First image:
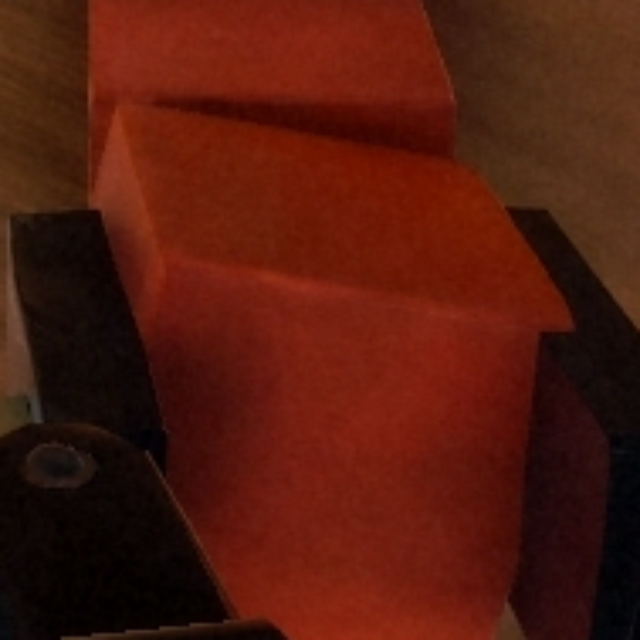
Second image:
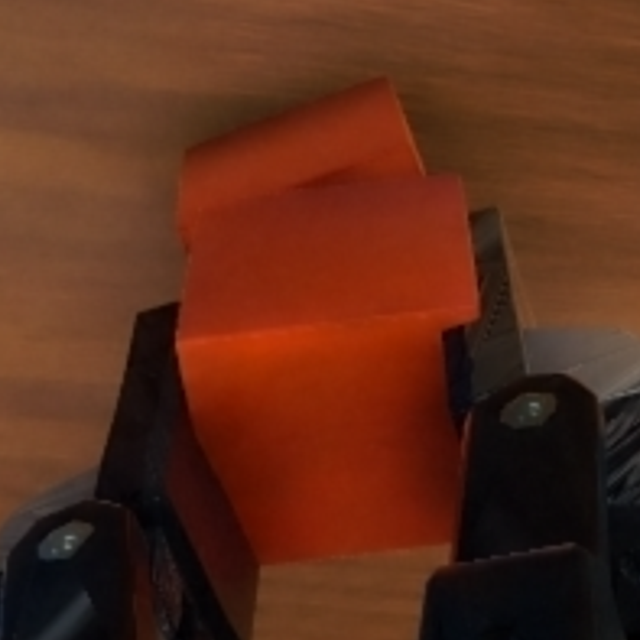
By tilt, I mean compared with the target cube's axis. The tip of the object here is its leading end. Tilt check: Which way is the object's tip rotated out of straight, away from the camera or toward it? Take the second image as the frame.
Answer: The tip is rotated 5.3° toward the camera.
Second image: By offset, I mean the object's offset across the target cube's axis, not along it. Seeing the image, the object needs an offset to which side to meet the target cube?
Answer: The left
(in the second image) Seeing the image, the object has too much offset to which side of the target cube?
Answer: The right
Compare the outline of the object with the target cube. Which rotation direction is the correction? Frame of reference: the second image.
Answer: Counterclockwise
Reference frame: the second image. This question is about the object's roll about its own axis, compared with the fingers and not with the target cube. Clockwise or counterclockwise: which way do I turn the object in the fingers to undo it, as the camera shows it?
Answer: counterclockwise
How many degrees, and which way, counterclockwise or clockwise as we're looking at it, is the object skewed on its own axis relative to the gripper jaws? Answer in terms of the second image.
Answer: 11.2 degrees clockwise
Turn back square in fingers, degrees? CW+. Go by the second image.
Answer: -11.2°
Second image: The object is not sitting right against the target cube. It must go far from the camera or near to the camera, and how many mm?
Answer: Far from the camera, by 1 mm.
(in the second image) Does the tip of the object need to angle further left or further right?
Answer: Further left
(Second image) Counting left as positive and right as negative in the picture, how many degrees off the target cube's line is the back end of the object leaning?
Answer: 5.0°
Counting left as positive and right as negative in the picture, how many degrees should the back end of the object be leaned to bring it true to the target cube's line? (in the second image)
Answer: -5.0°
